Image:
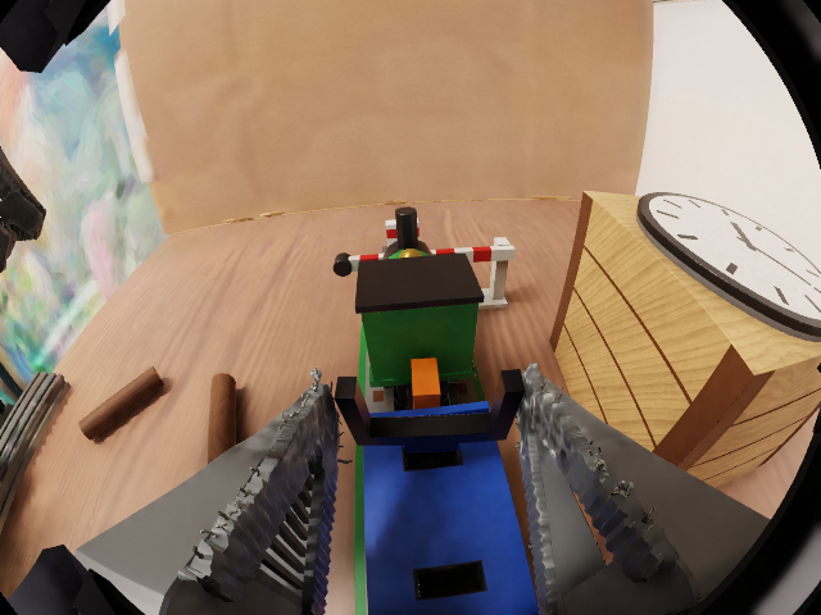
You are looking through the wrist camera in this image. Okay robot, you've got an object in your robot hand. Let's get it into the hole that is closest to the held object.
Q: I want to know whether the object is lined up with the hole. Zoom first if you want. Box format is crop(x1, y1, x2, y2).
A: crop(340, 290, 530, 480)
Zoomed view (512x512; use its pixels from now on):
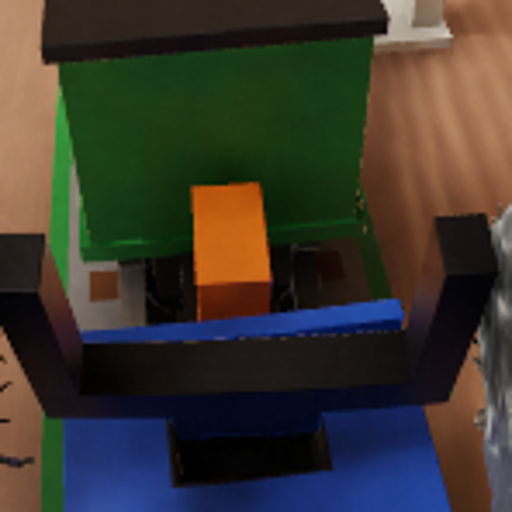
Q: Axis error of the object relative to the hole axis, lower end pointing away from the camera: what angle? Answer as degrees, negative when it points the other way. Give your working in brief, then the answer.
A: Lower end at (247, 415)
30 mm back along its center line: (243, 316)
If it were straight, that would be at (247, 291)
The difference has a component of 23.4 px nearer to the camera
At about 6.78 px/mm, that's 23.4 / 6.78 = 3.5 mm
Its tail end leans asin(3.5 / 30) = 7° that way, so its lower end points further from the camera
Final answer: 7
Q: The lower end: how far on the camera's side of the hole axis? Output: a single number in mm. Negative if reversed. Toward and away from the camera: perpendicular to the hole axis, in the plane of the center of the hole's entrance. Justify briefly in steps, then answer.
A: Lower end at (247, 415), hole at (248, 446)
Gap along the axis ≈ 9.7 mm
Pushed straight in, it lands at (247, 446)
Its miss has a component of 0.2 px nearer to the camera
Scale that way ≈ 5.67 px/mm
Offset = 0.2 / 5.67 = 0.0 mm
Final answer: 0.0
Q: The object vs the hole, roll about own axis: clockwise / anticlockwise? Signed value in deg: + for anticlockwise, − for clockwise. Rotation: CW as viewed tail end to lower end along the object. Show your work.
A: Across its lower end, its midline runs from (179, 417) to (315, 412)
Matched to the hole, that would run from (179, 423) to (314, 406)
So it's rolled about 5° clockwise
Final answer: -5
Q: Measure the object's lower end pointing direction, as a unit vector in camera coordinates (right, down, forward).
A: [0.07, 0.72, 0.70]
